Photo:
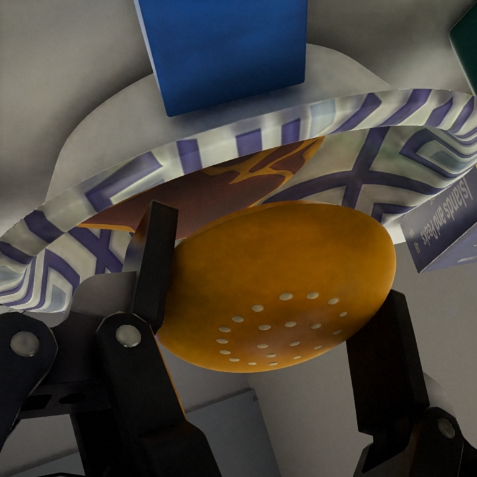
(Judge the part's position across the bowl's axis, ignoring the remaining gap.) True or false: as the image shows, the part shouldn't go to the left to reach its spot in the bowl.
False
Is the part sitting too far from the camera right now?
No
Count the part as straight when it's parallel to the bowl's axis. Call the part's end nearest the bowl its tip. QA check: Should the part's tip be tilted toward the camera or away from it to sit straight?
The tip should be tilted 24.8° toward the camera.
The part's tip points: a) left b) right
b
